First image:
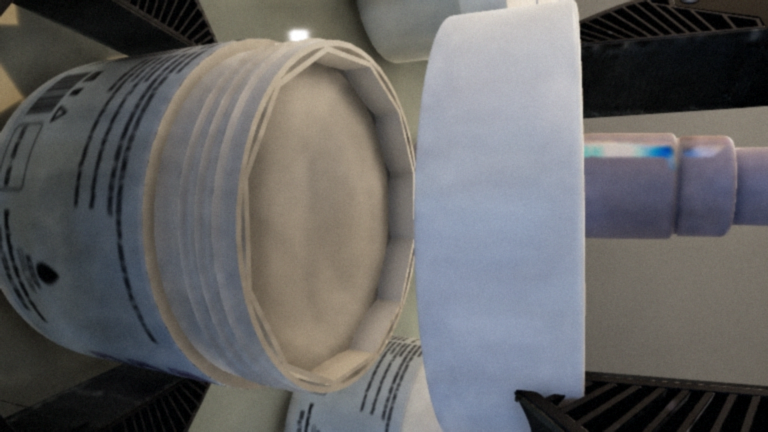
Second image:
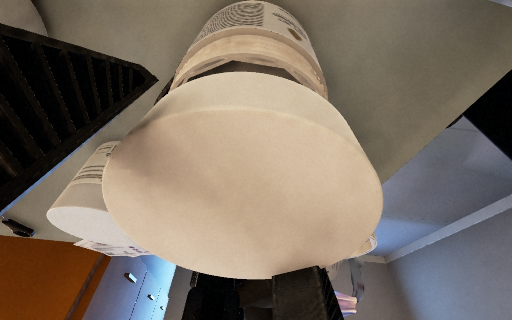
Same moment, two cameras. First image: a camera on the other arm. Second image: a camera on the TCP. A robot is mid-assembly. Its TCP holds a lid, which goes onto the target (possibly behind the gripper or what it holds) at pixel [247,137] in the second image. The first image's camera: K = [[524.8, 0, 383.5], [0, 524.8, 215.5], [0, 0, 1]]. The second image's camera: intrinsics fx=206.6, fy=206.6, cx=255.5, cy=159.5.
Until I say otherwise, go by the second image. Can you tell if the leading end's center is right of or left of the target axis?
right
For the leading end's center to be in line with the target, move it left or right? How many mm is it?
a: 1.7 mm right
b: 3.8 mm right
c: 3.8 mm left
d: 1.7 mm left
d
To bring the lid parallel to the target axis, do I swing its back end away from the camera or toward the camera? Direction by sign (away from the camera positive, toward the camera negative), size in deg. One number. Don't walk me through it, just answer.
+8
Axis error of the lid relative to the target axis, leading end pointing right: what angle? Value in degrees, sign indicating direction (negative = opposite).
+1
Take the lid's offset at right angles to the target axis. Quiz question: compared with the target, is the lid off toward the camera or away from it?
Toward it
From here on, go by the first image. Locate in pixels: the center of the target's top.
(353,216)
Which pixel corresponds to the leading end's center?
(466,226)
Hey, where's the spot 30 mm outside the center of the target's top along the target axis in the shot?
(456,220)
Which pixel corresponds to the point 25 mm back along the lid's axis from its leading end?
(571,226)
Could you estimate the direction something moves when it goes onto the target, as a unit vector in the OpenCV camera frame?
[-0.90, -0.03, 0.44]
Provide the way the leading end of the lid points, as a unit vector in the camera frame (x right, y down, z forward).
[-0.95, 0.01, 0.32]
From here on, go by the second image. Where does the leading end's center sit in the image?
(247,179)
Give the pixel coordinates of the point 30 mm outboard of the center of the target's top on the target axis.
(243,177)
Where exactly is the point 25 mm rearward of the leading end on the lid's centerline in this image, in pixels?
(242,225)
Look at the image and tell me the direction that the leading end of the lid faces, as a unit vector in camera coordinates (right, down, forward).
[0.04, -0.64, 0.77]
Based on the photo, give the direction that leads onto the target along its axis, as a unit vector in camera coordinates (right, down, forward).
[0.04, -0.74, 0.67]
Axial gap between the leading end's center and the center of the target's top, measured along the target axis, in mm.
32.3 mm
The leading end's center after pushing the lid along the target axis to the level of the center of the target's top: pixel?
(250,135)
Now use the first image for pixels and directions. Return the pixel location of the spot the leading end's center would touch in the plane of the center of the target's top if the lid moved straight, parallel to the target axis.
(355,222)
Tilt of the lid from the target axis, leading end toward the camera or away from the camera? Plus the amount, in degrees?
toward, 7 degrees
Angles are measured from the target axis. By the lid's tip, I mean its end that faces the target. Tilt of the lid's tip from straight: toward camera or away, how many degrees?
Toward, 7°
